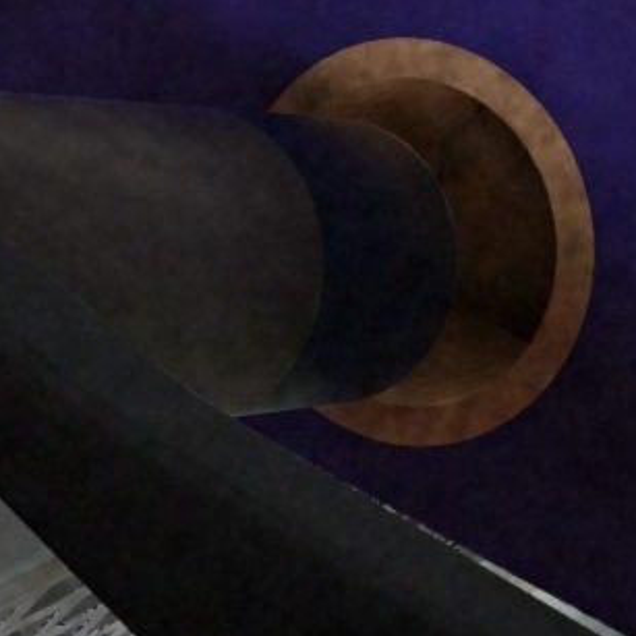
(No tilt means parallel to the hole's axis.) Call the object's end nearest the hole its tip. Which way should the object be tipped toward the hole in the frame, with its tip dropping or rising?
rising
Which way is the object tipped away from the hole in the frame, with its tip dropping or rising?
dropping
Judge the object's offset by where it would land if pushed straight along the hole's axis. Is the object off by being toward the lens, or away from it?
Away from the lens, 3.1 mm.
